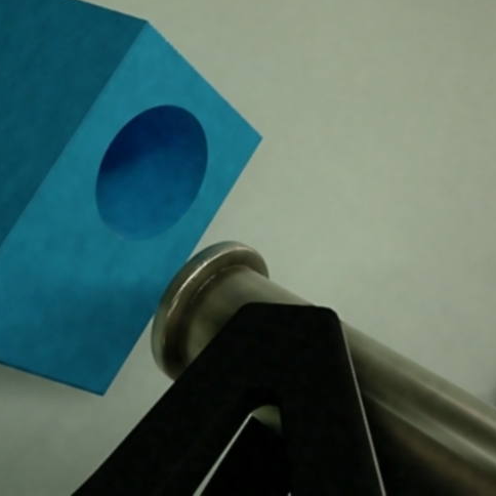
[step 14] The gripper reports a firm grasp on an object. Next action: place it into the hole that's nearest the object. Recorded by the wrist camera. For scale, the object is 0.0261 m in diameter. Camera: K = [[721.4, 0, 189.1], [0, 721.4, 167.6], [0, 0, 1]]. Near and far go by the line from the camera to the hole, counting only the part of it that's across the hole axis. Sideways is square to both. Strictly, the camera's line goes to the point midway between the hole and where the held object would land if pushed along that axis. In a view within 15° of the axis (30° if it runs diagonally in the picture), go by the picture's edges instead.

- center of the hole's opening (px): [155, 174]
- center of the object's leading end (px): [206, 309]
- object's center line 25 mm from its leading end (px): [321, 383]
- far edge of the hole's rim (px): [193, 201]
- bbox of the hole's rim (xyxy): [95, 104, 207, 240]
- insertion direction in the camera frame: [-0.66, -0.33, 0.67]
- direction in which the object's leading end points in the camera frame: [-0.67, -0.32, 0.67]
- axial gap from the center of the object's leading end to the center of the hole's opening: 24.3 mm
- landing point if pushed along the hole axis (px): [122, 251]

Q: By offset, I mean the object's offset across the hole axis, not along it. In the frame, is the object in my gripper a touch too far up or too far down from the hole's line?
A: down

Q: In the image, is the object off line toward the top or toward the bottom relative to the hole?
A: Toward the bottom

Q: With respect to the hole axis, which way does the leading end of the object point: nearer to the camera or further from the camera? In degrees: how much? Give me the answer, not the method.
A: 0°

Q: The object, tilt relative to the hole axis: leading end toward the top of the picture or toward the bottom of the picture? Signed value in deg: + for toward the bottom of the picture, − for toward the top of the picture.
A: 1
